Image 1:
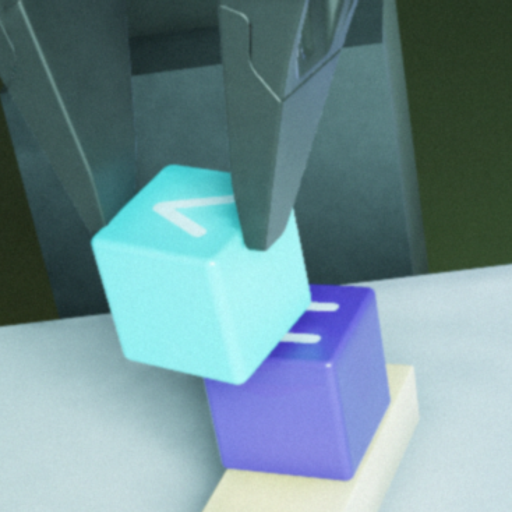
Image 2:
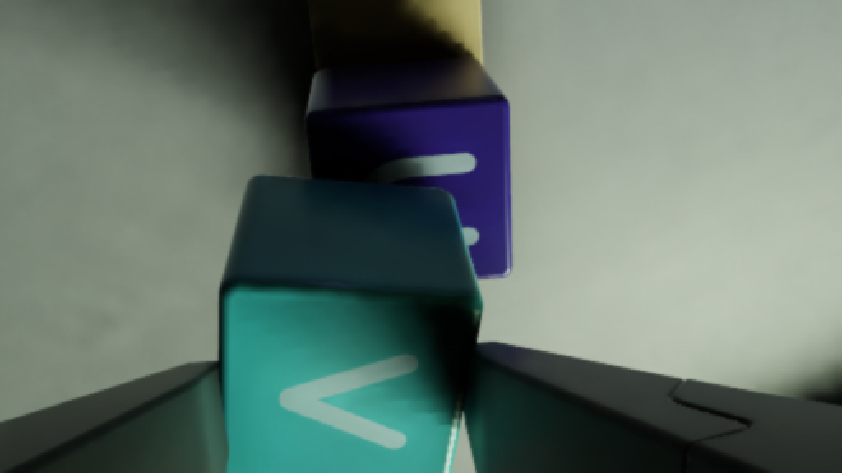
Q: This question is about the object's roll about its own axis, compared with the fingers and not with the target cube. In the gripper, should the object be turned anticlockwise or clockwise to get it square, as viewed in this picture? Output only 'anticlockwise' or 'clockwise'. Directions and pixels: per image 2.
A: anticlockwise
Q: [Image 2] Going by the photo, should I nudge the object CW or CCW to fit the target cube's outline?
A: Nudge it 11° CCW.
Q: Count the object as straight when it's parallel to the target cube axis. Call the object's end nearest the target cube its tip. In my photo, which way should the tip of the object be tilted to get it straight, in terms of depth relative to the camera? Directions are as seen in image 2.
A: Away from the camera
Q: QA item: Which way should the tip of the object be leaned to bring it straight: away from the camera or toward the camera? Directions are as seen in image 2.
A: The tip should be leaned 4° away from the camera.
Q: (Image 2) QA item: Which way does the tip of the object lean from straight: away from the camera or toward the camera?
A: The tip leans 4° toward the camera.
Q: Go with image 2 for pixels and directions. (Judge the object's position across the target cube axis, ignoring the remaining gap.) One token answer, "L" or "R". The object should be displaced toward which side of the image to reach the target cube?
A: R
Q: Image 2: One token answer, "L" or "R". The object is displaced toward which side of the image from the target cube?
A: L
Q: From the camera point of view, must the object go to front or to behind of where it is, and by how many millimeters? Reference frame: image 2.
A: To front, 9.0 mm
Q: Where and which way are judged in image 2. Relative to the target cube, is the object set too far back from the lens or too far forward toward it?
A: Too far back from the lens, 9.0 mm.
